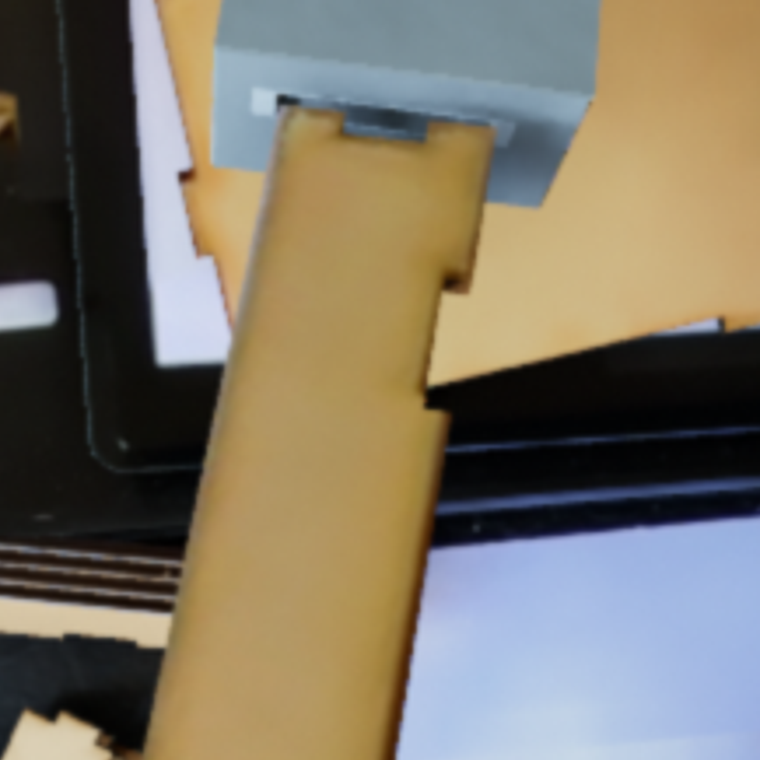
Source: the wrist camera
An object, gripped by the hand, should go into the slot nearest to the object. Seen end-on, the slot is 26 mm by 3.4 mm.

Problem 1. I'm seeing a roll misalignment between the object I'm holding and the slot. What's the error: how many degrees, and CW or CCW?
6° CCW
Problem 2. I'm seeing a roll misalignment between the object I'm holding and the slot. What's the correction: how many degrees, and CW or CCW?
6° CW
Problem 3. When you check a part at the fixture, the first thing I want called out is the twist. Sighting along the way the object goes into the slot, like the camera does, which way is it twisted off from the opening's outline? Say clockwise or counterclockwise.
counterclockwise
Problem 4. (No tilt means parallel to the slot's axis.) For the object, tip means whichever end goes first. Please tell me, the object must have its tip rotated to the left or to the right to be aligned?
To the left.
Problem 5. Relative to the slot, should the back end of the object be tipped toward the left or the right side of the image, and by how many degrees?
Toward the right side, 3 degrees
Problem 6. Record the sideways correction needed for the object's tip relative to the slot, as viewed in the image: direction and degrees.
Left, 3°
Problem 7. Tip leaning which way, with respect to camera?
Toward the camera.
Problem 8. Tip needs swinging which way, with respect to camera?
Away from the camera.
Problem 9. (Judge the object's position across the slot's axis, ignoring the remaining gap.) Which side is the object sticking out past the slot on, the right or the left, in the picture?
right
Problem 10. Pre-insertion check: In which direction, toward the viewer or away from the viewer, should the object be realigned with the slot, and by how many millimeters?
Away from the viewer, 3 mm
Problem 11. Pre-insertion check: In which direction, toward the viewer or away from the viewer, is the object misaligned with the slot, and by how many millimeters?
Toward the viewer, 3 mm
